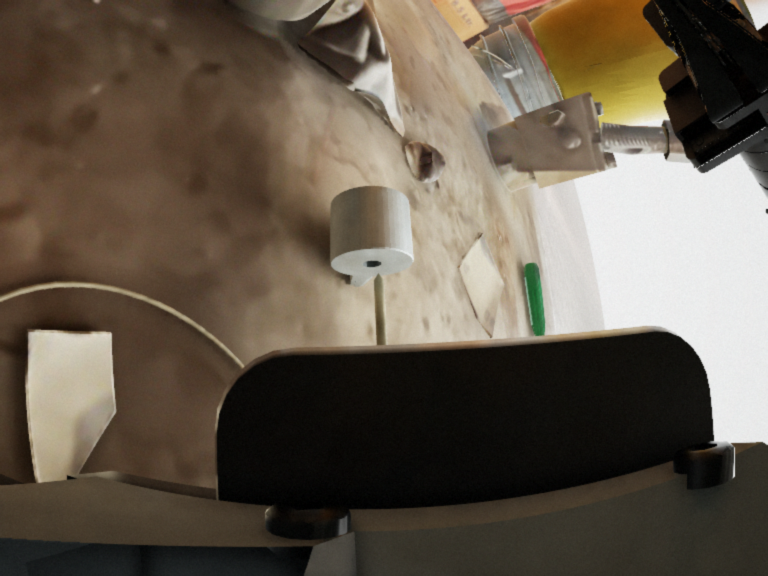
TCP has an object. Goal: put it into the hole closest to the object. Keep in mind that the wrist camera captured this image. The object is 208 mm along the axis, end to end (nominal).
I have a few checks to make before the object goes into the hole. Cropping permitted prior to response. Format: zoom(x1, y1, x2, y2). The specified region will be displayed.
zoom(330, 240, 430, 340)
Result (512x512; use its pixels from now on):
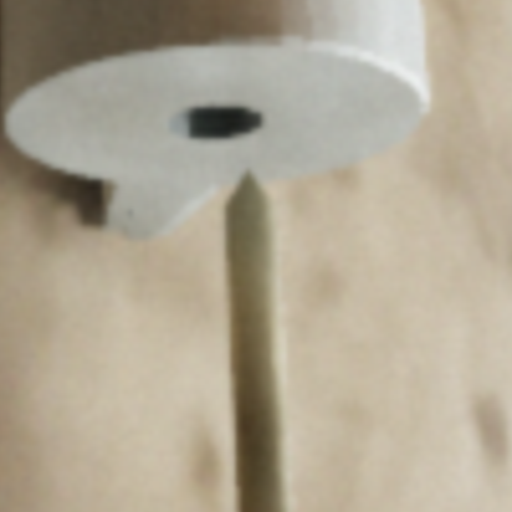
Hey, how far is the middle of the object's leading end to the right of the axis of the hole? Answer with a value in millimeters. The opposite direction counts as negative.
2
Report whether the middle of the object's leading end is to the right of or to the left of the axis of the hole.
right
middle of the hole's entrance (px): [215, 122]
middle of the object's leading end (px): [248, 168]
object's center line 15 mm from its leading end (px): [258, 369]
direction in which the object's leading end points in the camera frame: [-0.05, -0.96, 0.29]
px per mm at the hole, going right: 13.7
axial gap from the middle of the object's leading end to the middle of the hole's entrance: 4 mm
